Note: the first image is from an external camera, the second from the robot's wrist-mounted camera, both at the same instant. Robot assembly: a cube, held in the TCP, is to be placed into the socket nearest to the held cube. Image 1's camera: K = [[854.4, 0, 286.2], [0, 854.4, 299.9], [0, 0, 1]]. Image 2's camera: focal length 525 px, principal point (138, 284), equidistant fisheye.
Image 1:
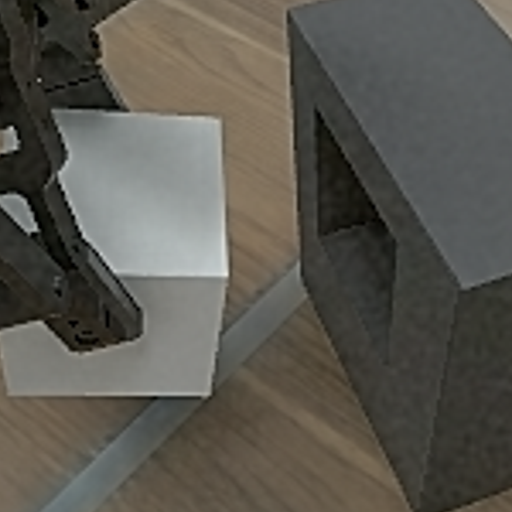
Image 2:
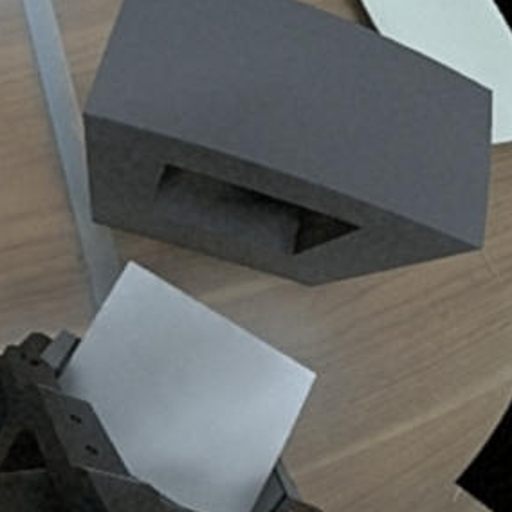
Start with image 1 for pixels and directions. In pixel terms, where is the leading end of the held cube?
(215, 260)
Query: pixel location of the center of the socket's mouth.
(351, 240)
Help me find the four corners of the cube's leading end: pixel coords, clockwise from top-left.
(220, 117), (228, 276), (209, 397), (205, 248)
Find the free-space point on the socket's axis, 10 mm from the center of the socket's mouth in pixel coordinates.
(324, 248)
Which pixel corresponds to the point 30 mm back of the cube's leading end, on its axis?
(122, 257)
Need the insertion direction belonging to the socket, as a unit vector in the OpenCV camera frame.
[0.94, -0.30, 0.17]
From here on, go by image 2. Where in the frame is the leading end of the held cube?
(195, 336)
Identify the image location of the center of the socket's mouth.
(241, 217)
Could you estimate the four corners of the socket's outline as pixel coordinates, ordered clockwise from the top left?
(166, 163), (363, 227), (292, 255), (147, 211)
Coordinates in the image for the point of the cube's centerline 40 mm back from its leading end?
(139, 438)
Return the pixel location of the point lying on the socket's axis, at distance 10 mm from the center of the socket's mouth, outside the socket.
(235, 243)
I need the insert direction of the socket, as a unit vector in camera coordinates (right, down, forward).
[0.27, -0.96, 0.10]
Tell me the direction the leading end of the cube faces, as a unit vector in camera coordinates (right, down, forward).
[0.48, -0.82, 0.30]
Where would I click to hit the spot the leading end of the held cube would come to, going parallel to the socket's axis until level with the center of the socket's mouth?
(227, 210)
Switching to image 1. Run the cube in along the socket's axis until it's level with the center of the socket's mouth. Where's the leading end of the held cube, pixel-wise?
(344, 221)
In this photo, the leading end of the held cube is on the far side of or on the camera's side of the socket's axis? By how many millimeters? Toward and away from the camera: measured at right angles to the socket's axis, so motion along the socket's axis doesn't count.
Far side, 2 mm
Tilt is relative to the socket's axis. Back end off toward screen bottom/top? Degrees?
Toward screen top, 19°
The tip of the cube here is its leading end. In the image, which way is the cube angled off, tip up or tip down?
Tip down
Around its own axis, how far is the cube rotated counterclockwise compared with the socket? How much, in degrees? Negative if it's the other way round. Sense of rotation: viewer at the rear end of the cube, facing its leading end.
-3
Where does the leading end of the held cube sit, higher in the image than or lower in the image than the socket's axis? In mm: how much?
Higher, 7 mm
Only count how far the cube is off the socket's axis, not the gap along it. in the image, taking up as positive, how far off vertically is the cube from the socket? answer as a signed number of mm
+7 mm
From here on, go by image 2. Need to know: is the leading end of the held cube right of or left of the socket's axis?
Left
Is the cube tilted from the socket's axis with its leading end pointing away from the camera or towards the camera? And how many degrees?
Away, 14°
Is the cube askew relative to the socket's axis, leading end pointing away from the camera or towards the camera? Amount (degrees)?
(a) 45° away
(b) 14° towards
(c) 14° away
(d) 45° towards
c
